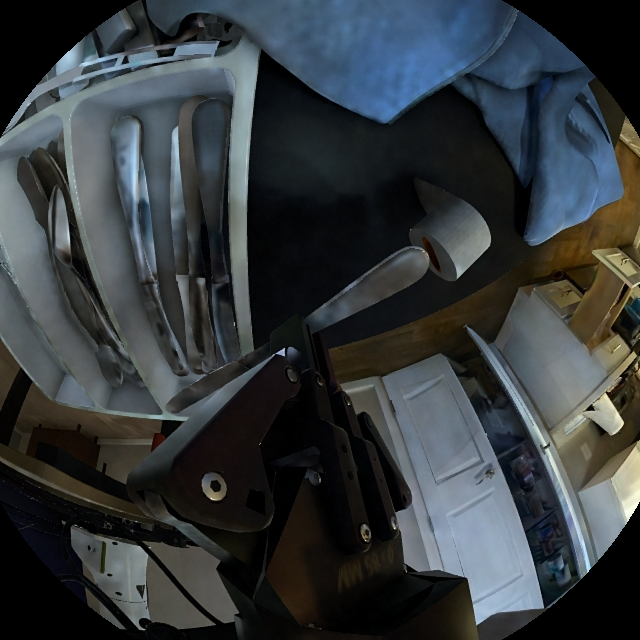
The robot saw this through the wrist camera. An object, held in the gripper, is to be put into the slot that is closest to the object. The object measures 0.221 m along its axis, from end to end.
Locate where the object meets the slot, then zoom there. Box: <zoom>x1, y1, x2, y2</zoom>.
<zoom>250, 150, 490, 390</zoom>
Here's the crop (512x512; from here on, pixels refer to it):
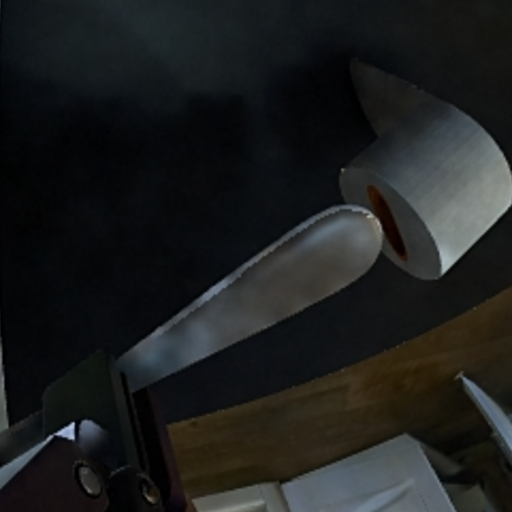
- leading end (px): (379, 223)
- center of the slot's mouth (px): (388, 225)
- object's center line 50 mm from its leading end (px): (191, 336)
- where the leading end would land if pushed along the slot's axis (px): (405, 199)
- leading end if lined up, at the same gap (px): (365, 246)

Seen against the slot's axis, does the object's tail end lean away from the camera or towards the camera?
away

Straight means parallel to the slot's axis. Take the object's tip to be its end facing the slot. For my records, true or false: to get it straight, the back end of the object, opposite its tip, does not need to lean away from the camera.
True

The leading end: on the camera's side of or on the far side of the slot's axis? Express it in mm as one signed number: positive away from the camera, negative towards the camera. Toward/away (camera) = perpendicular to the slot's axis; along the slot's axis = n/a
-17.7
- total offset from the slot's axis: 17.8 mm
